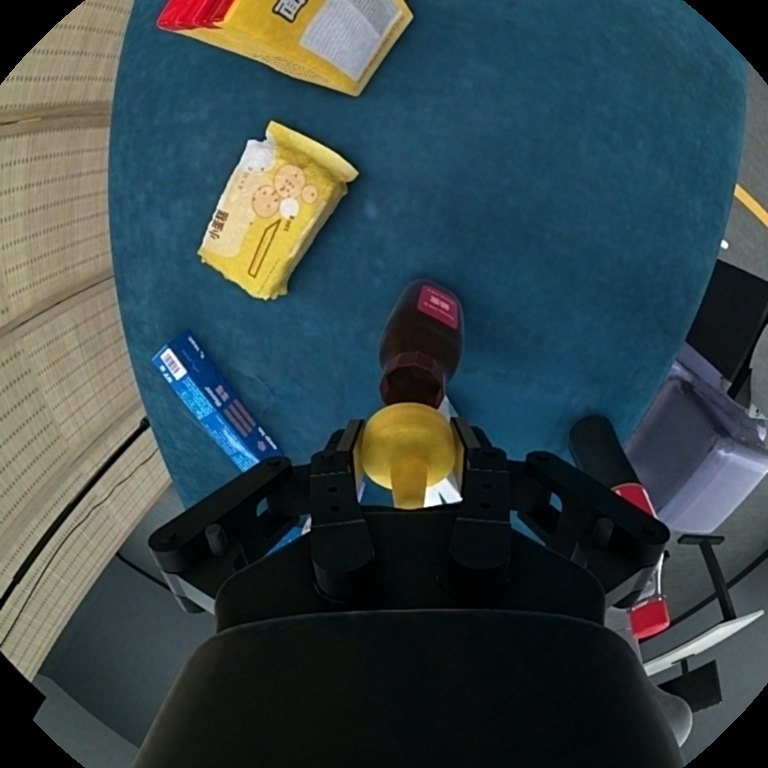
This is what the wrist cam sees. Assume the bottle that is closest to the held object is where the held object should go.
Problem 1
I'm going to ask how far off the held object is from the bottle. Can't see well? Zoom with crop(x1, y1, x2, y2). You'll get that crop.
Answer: crop(270, 300, 490, 520)
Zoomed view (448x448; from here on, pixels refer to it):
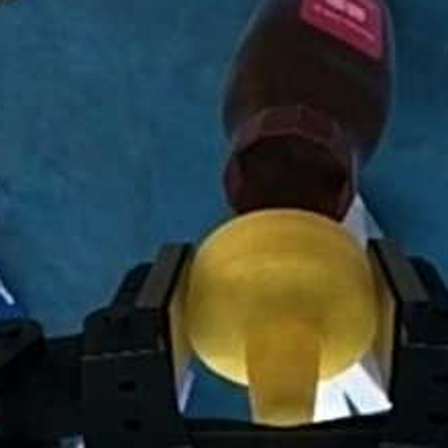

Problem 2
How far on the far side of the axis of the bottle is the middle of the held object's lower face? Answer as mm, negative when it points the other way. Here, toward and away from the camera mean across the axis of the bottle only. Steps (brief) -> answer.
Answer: Leading end at (281, 280), bottle at (288, 188)
Gap along the axis ≈ 31.4 mm
Pushed straight on, it lands at (296, 203)
Its miss has a component of 13.4 px to the far side
Scale that way ≈ 3.15 px/mm
Offset = 13.4 / 3.15 = 4.3 mm
Answer: 4.3

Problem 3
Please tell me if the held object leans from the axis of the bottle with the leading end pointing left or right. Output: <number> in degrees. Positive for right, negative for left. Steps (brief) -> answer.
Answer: Leading end at (281, 280)
30 mm back along its center line: (283, 383)
If it were straight, that would be at (261, 379)
The difference has a component of 22.7 px right
At about 5.12 px/mm, that's 22.7 / 5.12 = 4.4 mm
Its rear end leans asin(4.4 / 30) = 8° that way, so its leading end points left
Answer: -8

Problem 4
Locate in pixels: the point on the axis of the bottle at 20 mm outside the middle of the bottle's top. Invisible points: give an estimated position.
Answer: (278, 233)

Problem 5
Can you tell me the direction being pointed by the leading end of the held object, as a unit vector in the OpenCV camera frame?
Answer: [0.04, -0.55, 0.84]

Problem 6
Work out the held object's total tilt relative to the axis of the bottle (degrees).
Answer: 8

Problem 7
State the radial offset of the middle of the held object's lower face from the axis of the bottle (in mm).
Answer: 5.0
